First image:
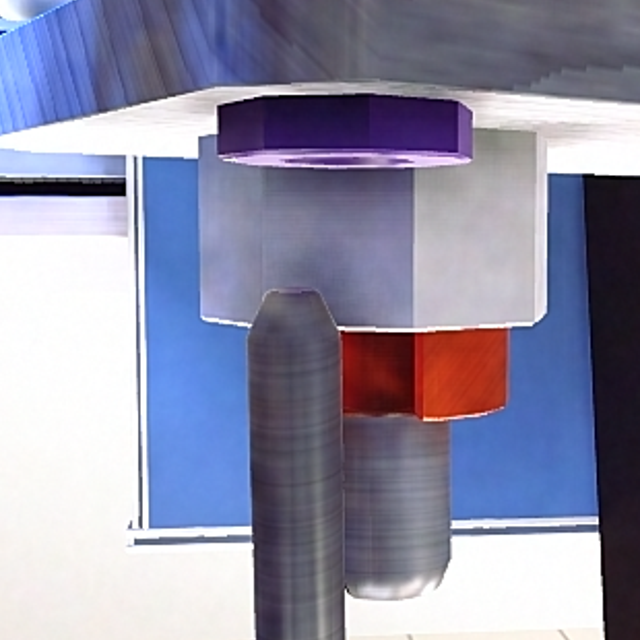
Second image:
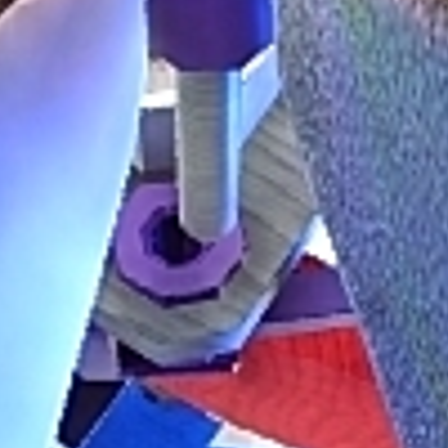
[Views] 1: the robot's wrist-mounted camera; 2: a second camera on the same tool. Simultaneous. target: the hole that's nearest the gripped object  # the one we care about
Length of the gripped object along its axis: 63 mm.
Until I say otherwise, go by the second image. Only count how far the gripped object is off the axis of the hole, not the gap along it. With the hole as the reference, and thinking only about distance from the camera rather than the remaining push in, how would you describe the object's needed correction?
Further from the camera
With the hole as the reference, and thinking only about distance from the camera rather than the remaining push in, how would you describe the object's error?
Closer to the camera than the target
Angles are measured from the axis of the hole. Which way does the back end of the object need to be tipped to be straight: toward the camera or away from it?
The back end needs to be tipped toward the camera.
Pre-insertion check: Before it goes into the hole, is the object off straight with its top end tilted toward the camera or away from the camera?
Its top end is tilted 5° away from the camera.
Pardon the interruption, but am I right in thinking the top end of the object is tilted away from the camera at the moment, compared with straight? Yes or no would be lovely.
Yes
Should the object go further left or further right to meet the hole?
left
